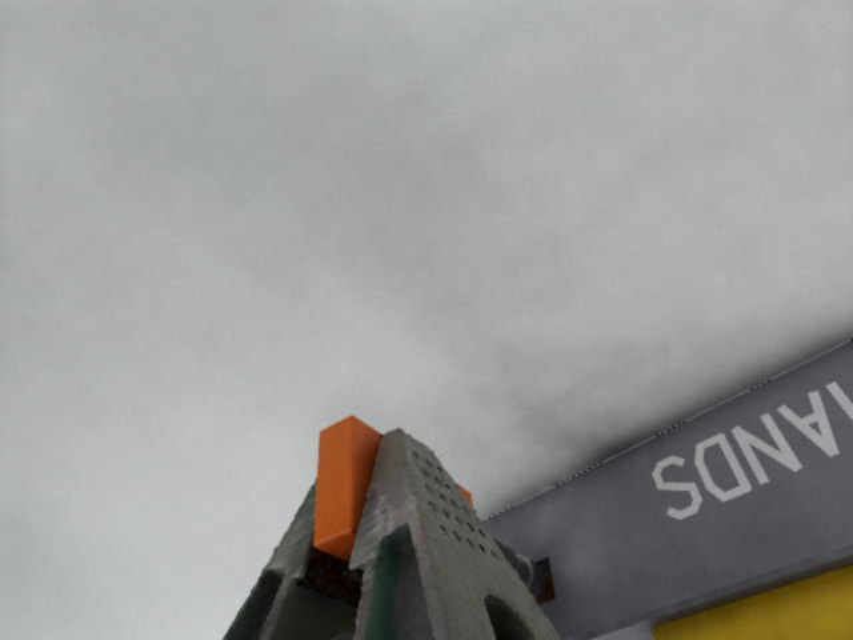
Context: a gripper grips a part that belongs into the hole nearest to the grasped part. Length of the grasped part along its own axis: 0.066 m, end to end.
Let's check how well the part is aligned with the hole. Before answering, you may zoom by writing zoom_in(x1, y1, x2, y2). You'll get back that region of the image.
zoom_in(490, 500, 630, 640)
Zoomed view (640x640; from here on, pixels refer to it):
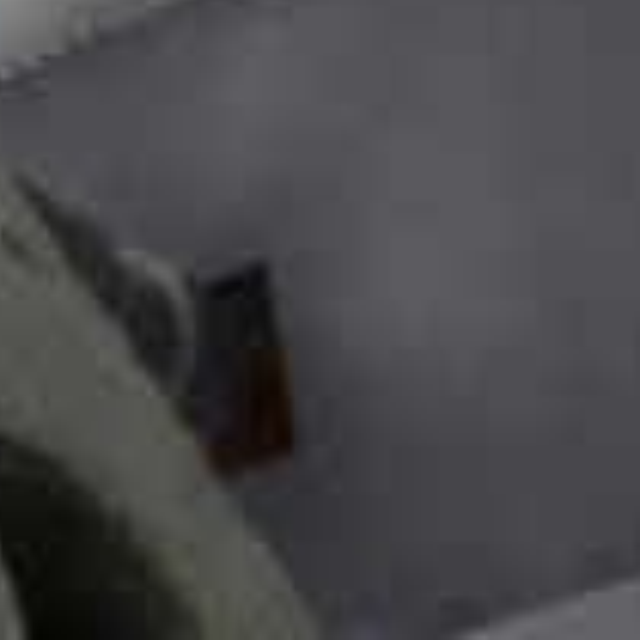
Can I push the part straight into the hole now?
Not yet. Swing the part's tail end 13° away from the camera, pivoting on its leading end. Then push it straight in.
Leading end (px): (180, 370)
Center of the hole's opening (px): (205, 383)
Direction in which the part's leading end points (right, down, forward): [0.57, 0.54, 0.62]
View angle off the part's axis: 29°
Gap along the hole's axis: 2.5 mm
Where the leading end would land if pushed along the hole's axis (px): (210, 388)
